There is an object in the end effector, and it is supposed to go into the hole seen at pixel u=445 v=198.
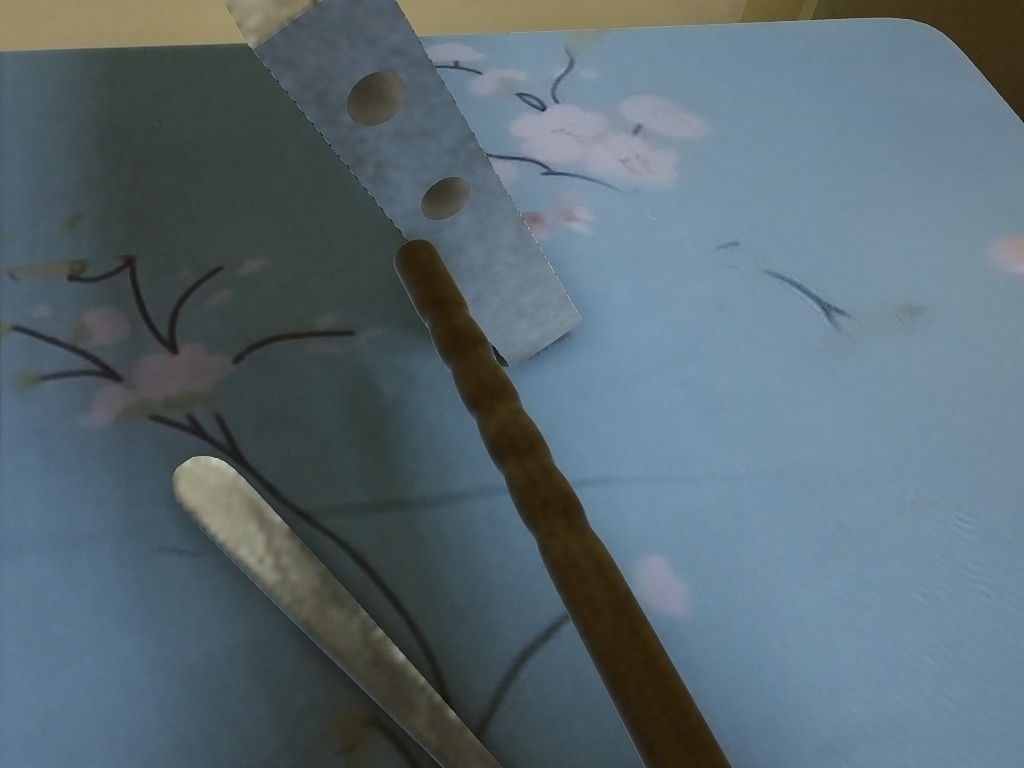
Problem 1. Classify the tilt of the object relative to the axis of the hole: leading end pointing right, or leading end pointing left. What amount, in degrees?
right, 2 degrees

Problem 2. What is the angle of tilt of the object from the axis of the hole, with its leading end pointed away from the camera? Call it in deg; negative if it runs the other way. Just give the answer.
+13
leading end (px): [414, 256]
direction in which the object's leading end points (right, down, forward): [-0.36, -0.64, 0.68]
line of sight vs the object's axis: 38 degrees

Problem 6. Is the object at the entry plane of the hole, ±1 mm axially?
no
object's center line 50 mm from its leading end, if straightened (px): [558, 491]
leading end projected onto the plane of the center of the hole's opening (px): [393, 221]
